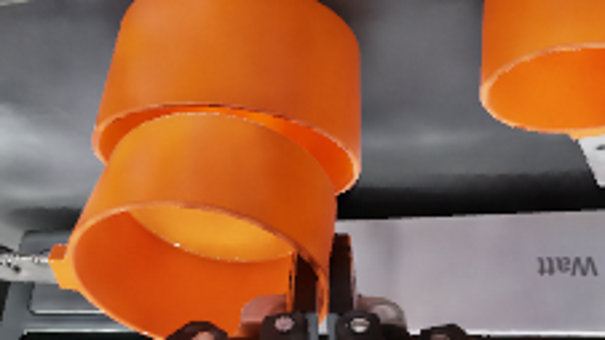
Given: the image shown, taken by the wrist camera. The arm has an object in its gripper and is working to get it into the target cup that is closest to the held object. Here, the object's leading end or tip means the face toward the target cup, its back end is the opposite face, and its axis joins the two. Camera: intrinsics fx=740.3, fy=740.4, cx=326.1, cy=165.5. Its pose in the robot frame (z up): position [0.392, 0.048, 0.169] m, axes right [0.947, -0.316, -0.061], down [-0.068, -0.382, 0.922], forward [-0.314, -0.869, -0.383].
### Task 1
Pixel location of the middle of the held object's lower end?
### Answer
(223, 193)

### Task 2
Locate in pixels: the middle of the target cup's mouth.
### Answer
(227, 164)

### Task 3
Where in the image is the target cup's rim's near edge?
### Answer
(234, 109)

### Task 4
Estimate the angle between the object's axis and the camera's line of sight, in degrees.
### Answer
51.6°

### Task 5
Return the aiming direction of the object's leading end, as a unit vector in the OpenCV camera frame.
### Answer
[0.10, -0.74, 0.67]

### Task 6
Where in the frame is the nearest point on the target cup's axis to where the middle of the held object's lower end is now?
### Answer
(222, 208)

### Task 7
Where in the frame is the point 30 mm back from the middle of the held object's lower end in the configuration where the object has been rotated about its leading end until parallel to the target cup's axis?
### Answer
(211, 289)

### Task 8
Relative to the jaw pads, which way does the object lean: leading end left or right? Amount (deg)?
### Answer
Right, 5.4°

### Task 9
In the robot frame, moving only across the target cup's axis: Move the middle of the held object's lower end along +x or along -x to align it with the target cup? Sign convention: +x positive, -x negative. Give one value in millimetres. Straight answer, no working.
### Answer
-7

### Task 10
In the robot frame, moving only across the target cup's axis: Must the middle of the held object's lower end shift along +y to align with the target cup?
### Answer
No

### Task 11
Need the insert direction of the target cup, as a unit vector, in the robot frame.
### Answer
[0.00, 0.00, -1.00]

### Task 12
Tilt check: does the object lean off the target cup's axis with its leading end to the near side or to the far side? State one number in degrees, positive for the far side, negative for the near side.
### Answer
18.9

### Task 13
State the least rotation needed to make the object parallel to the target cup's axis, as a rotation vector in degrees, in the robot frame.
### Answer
[19, -4, 0]

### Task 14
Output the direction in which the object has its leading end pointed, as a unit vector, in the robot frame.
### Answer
[-0.06, -0.33, -0.94]

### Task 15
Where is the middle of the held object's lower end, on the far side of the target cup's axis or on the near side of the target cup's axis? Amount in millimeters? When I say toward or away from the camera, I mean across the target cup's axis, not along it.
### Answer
Can't tell exactly from this view: somewhere between 22 mm to the near side and 11 mm to the near side. I'd look again from closer, or from another side.

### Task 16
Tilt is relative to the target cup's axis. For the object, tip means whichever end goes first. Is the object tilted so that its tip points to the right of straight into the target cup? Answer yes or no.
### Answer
yes
